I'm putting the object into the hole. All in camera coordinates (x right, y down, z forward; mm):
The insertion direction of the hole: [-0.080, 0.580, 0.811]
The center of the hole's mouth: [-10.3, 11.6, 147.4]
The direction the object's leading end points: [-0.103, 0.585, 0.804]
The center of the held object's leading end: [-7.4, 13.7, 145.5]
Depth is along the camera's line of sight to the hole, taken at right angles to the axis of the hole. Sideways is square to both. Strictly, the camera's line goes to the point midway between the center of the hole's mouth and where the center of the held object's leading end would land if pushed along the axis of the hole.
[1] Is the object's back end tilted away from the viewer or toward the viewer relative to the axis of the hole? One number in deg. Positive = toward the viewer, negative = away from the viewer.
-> 0

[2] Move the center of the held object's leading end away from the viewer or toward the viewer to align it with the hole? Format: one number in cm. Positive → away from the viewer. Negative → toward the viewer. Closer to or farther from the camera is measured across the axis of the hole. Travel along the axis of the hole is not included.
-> 0.27

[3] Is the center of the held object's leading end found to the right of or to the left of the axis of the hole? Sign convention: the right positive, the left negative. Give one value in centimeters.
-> 0.29

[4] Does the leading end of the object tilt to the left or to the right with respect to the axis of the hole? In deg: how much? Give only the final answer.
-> 1 degree left
